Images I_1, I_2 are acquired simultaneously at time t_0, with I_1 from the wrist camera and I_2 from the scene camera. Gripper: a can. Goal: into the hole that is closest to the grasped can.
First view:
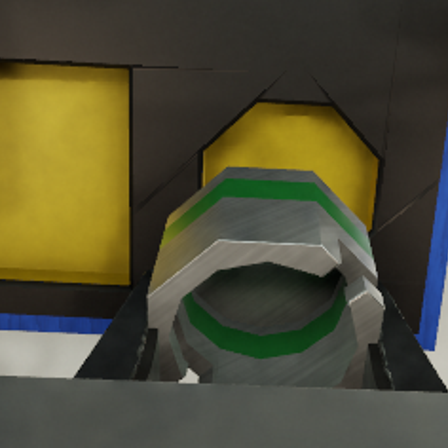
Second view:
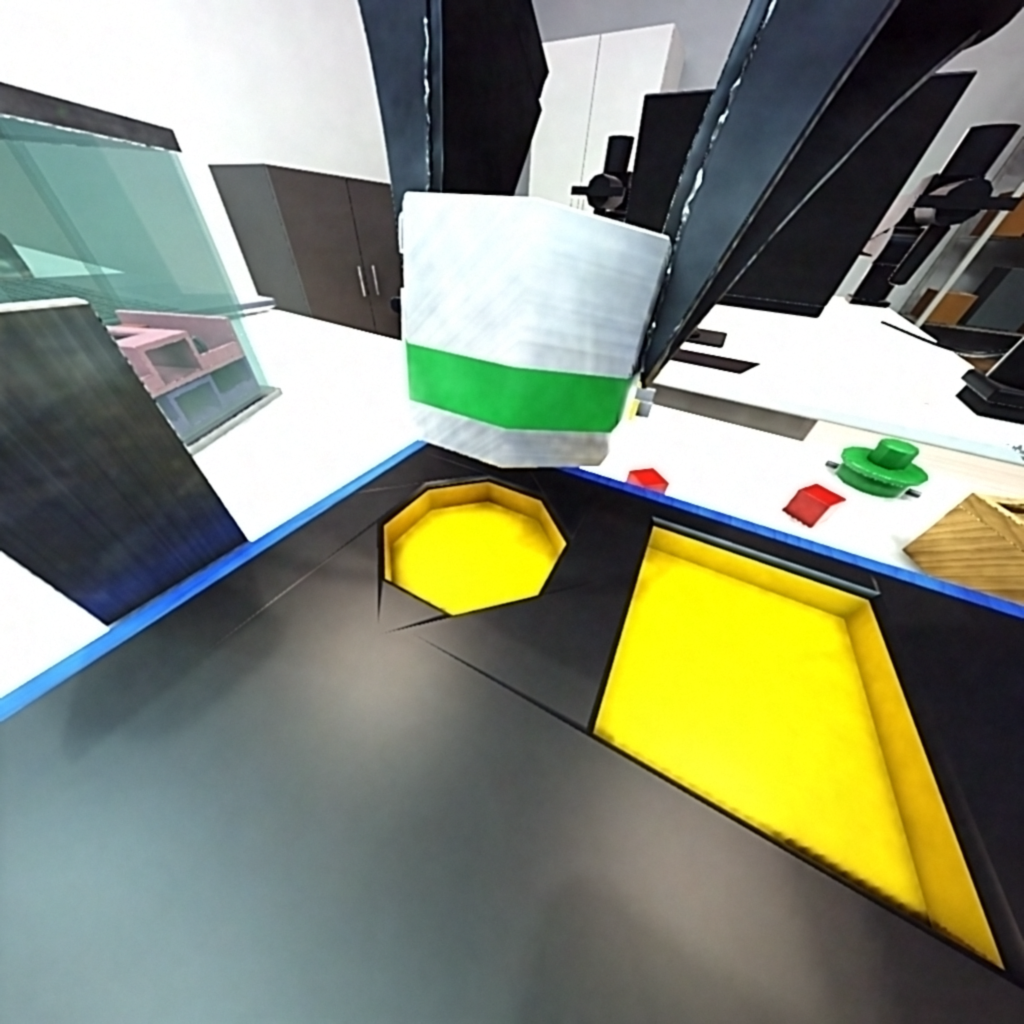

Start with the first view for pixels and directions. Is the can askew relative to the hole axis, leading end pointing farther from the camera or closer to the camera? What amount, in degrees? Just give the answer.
11° closer

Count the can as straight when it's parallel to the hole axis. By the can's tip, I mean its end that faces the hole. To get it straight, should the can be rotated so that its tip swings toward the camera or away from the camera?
Away from the camera

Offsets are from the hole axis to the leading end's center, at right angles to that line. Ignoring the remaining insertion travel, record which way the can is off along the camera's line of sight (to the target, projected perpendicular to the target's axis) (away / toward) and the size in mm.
Away, 6.1 mm

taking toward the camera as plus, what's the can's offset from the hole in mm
-6.1 mm

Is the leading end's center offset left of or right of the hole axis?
Left

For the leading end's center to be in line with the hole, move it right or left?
Right

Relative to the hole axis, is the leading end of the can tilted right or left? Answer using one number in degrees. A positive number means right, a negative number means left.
1
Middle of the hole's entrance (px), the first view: (288, 193)
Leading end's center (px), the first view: (265, 255)
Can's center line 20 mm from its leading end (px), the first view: (264, 309)
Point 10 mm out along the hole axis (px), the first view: (289, 204)
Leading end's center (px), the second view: (512, 425)
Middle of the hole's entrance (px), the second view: (475, 529)
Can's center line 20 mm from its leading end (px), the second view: (528, 312)
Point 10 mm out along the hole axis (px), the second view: (474, 498)
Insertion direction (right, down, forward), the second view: [-0.05, 0.75, 0.65]
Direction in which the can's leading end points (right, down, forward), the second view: [-0.14, 0.84, 0.52]
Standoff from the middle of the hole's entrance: 27.0 mm
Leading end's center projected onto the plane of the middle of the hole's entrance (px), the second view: (506, 521)
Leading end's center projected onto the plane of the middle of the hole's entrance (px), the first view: (264, 217)

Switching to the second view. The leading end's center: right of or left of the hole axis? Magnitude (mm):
8.1 mm right

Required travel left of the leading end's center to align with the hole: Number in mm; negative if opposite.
8.1

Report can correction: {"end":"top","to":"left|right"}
{"end":"top","to":"left"}

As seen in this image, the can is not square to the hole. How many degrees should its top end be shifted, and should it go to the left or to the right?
6 degrees, to the left
